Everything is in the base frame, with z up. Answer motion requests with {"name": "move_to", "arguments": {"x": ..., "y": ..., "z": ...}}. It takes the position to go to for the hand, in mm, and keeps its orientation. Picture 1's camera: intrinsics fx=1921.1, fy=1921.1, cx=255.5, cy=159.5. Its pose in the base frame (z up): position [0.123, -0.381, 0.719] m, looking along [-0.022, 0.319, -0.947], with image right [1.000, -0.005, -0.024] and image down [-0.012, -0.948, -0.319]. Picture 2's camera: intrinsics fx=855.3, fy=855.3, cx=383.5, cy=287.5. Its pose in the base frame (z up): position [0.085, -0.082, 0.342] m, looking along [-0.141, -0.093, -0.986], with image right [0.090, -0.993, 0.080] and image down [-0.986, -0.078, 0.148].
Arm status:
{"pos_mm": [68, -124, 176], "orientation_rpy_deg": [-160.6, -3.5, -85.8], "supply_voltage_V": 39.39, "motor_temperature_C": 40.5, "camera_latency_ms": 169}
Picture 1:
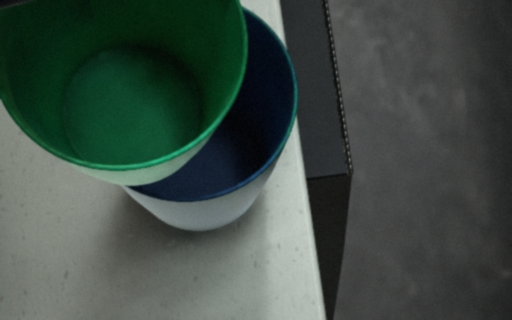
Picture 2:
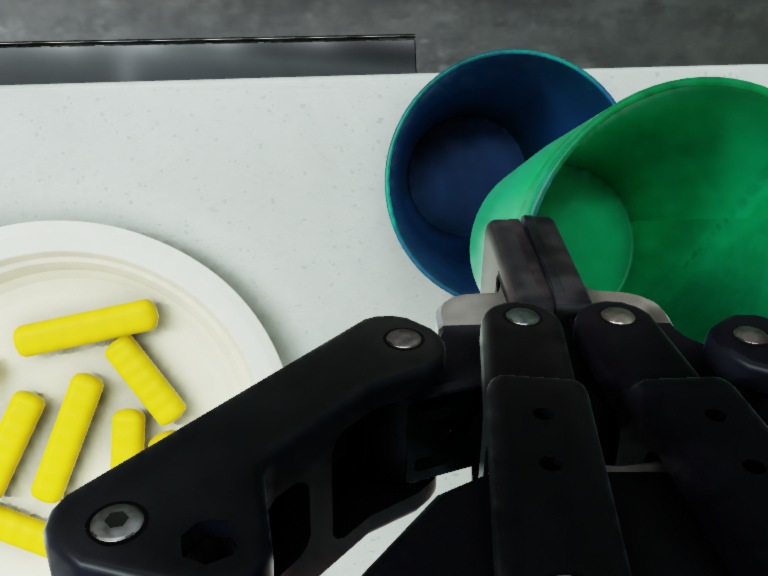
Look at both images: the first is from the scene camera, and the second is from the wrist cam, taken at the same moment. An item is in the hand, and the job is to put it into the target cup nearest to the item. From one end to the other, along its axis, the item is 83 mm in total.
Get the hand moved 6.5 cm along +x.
{"name": "move_to", "arguments": {"x": 133, "y": -124, "z": 176}}

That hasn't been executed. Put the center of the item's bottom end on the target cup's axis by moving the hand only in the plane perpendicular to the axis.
{"name": "move_to", "arguments": {"x": 86, "y": -113, "z": 176}}
